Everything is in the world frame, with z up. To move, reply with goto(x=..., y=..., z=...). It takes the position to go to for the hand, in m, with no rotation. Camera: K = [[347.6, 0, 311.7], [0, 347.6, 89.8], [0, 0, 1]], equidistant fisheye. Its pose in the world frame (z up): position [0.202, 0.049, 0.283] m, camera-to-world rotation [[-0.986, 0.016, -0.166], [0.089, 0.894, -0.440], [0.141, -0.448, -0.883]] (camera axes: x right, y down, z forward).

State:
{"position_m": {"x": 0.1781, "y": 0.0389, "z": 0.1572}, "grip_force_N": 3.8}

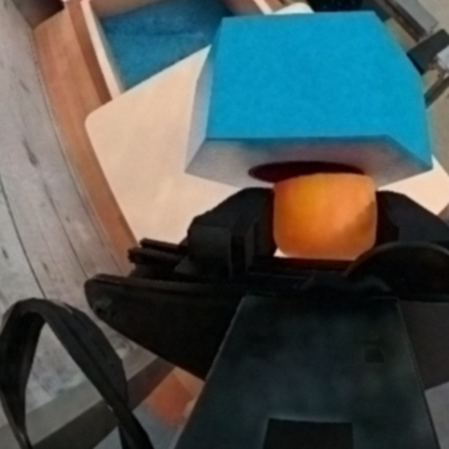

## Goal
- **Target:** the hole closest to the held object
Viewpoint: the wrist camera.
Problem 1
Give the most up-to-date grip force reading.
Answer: 3.8 N
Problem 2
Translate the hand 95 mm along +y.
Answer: goto(x=0.1781, y=0.1339, z=0.1572)
